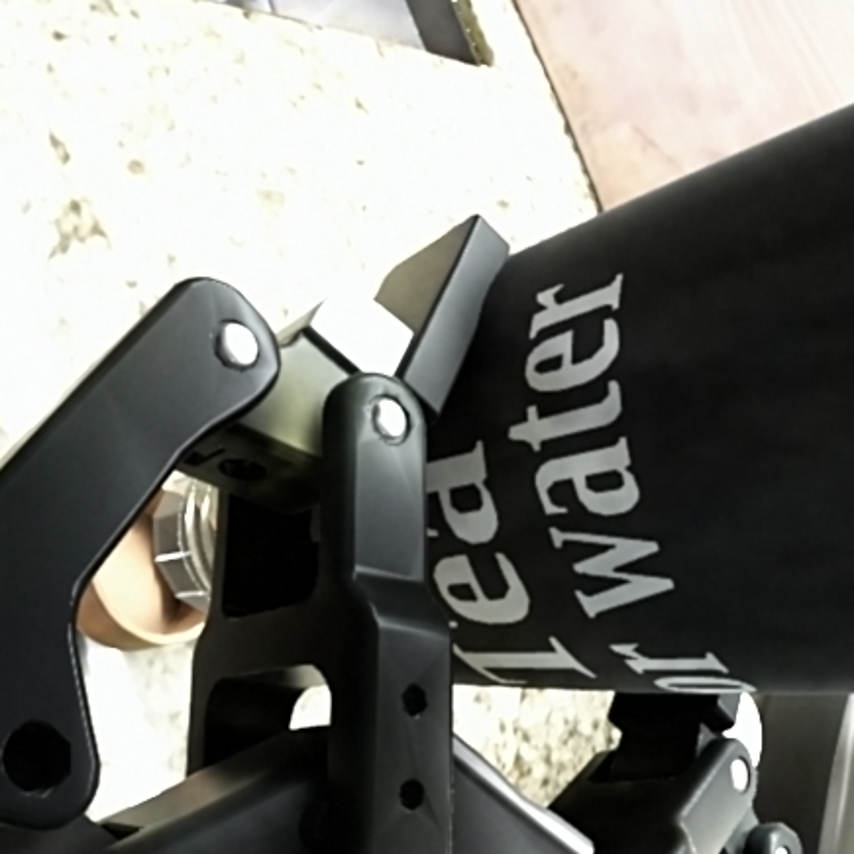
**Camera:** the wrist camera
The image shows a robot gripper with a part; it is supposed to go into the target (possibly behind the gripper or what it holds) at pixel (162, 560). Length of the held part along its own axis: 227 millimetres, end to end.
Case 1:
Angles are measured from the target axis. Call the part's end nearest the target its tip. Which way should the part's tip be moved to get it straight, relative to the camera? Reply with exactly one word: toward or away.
toward
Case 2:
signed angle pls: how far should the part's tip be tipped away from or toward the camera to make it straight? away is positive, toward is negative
-10°
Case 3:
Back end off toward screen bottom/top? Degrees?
Toward screen bottom, 4°
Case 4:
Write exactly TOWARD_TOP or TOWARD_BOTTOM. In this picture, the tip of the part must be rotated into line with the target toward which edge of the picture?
TOWARD_BOTTOM
